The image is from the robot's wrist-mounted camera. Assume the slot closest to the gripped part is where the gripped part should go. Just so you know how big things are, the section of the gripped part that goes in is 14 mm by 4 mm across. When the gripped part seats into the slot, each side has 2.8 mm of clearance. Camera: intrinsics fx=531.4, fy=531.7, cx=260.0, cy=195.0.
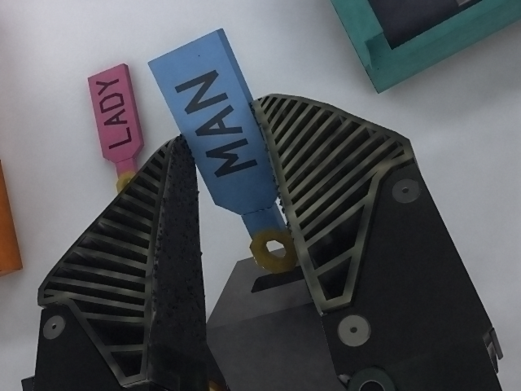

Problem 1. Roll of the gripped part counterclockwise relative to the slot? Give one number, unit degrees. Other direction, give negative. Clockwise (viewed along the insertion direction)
-10
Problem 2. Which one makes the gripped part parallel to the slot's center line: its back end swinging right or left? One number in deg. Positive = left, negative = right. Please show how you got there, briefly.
Leading end at (285, 269)
50 mm back along its center line: (212, 108)
If it were straight, that would be at (214, 106)
The difference has a component of 2.3 px left
At about 3.84 px/mm, that's 2.3 / 3.84 = 0.6 mm
Its back end leans asin(0.6 / 50) = 1° that way, so its leading end points right
Answer: -1
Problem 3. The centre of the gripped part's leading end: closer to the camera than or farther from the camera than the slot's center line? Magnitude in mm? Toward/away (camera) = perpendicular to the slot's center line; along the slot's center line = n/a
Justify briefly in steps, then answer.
Leading end at (285, 269), slot at (282, 277)
Gap along the axis ≈ 4.5 mm
Pushed straight in, it lands at (291, 282)
Its miss has a component of 8.4 px closer to the camera
Scale that way ≈ 1.43 px/mm
Offset = 8.4 / 1.43 = 5.9 mm
Answer: 5.9 mm closer
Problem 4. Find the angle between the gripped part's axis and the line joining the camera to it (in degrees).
66
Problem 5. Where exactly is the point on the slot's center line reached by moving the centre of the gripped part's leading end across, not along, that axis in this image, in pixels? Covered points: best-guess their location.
(277, 264)
